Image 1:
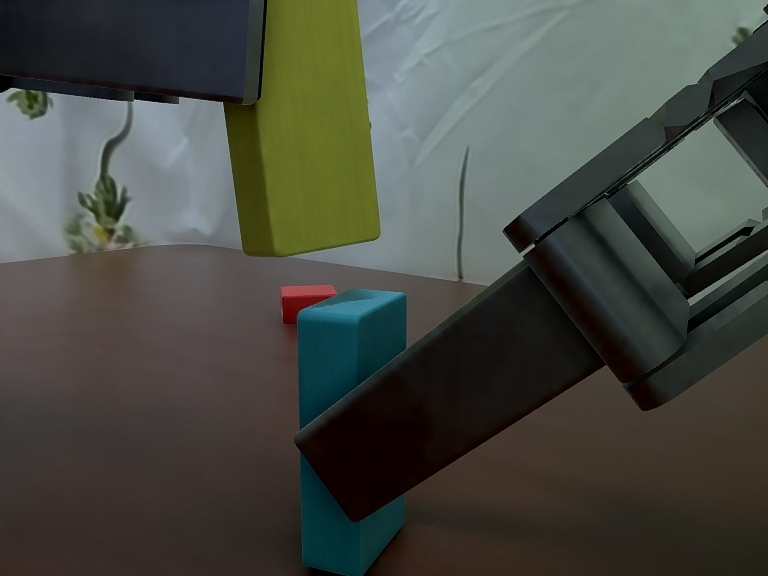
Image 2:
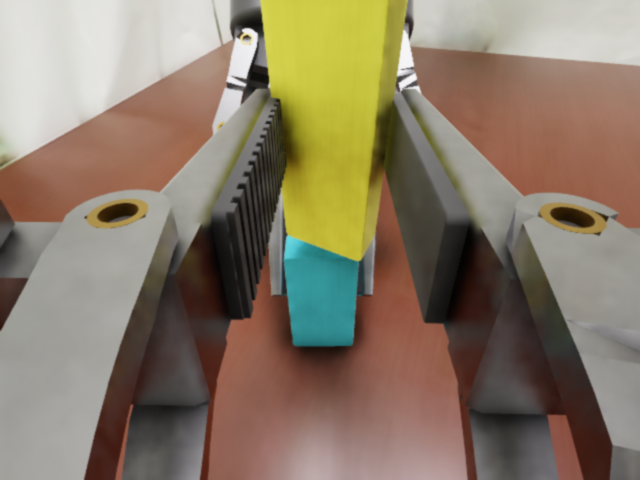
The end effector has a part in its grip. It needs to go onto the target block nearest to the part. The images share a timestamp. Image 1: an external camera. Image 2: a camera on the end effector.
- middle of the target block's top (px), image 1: (355, 300)
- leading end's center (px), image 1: (314, 248)
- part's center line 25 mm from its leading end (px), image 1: (300, 132)
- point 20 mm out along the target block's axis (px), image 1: (353, 209)
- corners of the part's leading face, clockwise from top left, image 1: (242, 257), (346, 239), (382, 239), (276, 259)
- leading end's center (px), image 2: (330, 236)
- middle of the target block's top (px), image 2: (321, 245)
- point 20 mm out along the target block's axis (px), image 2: (320, 203)
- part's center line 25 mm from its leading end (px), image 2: (331, 180)
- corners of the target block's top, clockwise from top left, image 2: (286, 233), (356, 232), (358, 258), (283, 259)
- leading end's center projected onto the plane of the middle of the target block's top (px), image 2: (330, 259)
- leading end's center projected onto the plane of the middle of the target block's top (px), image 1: (315, 300)
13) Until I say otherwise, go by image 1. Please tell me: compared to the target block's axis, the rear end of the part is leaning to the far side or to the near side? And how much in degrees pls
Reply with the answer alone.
2° to the far side
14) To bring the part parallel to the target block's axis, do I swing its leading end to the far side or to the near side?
far side
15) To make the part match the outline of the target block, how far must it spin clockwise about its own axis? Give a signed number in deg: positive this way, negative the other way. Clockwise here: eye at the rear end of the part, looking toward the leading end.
-27
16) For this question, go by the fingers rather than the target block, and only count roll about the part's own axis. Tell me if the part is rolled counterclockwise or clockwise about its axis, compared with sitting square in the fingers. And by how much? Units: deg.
25° clockwise
